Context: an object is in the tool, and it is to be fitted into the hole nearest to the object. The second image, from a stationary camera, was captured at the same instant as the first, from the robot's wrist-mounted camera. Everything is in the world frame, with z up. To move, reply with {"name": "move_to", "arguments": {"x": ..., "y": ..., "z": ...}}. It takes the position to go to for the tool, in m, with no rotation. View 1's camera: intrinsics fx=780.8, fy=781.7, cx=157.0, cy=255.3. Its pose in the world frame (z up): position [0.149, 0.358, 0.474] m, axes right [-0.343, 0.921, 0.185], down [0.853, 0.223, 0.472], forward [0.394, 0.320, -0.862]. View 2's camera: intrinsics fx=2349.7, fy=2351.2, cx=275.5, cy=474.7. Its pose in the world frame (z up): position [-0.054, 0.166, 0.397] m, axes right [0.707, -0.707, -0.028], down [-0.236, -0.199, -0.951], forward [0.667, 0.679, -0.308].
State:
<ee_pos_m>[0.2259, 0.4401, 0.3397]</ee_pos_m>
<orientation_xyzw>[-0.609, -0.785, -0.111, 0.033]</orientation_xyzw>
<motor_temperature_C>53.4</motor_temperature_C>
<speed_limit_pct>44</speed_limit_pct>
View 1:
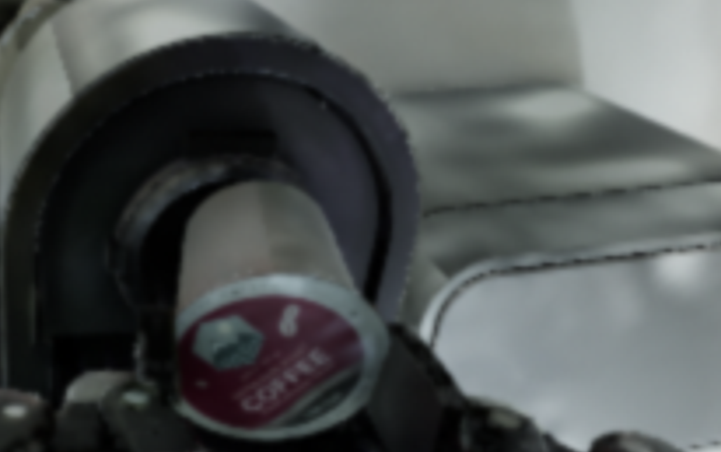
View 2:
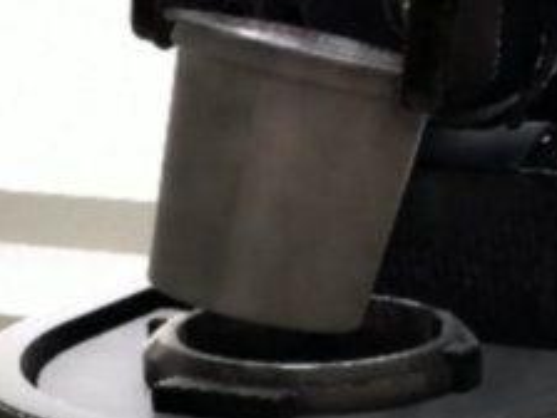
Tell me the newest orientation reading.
[-0.609, -0.785, -0.111, 0.033]
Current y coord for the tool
0.4401
